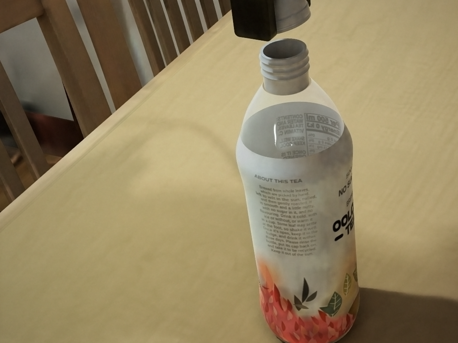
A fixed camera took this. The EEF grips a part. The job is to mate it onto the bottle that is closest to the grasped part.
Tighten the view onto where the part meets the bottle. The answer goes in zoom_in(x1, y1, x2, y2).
zoom_in(250, 0, 350, 100)
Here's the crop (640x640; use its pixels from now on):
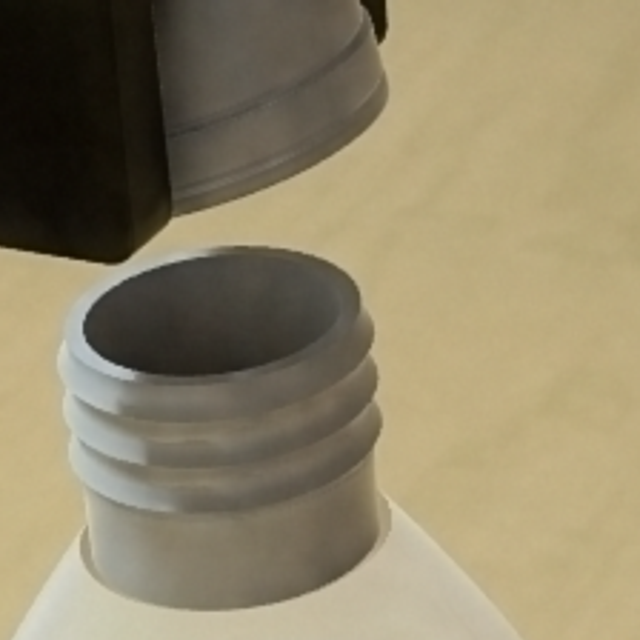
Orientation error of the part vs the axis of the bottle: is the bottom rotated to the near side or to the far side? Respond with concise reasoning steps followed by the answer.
If it were straight, the part would be seen about 65° from end-on
It's seen about 72° from end-on
Its rear end leans 72 - 65 = 7° to the far side, so its bottom points to the near side
Answer: near side
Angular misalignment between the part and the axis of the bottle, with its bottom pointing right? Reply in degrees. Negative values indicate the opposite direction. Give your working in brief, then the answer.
Bottom at (195, 146)
10 mm back along its center line: (162, 32)
If it were straight, that would be at (183, 32)
The difference has a component of 20.4 px left
At about 12.44 px/mm, that's 20.4 / 12.44 = 1.6 mm
Its rear end leans asin(1.6 / 10) = 9° that way, so its bottom points right
Answer: 9
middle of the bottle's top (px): (211, 313)
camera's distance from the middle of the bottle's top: 40.5 cm
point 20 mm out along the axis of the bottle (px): (188, 92)
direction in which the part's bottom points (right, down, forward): [0.29, 0.84, 0.46]
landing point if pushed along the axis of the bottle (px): (212, 314)
